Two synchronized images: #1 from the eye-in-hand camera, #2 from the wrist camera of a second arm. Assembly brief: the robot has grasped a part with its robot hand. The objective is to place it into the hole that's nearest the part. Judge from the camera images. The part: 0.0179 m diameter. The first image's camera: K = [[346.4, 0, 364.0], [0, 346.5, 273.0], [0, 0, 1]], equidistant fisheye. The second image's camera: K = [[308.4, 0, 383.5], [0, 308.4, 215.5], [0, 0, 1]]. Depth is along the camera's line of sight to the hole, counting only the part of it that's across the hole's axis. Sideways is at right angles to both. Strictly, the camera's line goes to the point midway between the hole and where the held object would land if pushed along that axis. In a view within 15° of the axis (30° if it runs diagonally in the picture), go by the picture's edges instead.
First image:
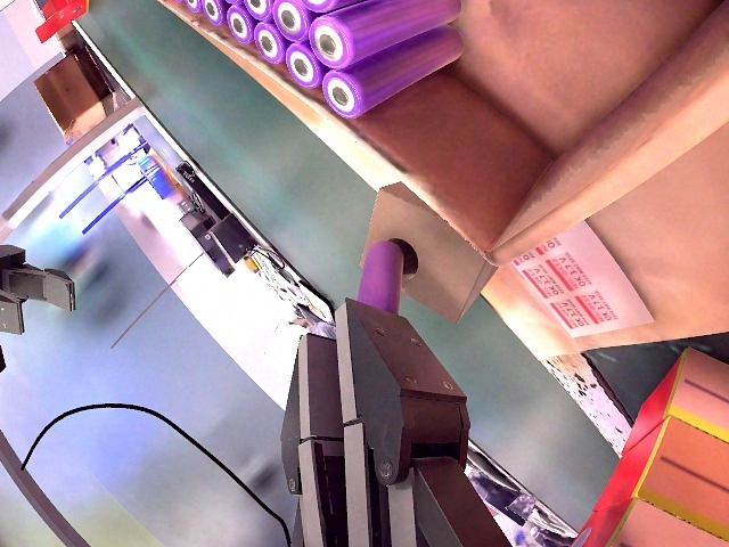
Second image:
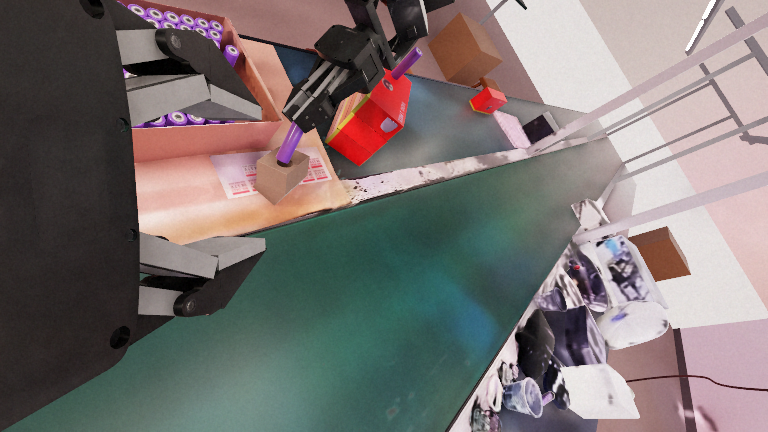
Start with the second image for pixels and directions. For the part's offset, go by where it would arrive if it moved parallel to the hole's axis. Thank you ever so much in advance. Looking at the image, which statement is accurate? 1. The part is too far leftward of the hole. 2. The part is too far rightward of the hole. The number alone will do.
1
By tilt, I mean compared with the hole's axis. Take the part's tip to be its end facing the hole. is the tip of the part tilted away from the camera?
no
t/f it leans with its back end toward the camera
false
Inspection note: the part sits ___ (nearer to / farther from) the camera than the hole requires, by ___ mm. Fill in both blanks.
Nearer to, 3.4 mm
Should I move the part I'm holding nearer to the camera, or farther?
I should move it farther.
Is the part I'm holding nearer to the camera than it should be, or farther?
It's nearer than it should be.
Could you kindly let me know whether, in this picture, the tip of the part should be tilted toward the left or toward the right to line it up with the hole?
The tip should be tilted toward the right.
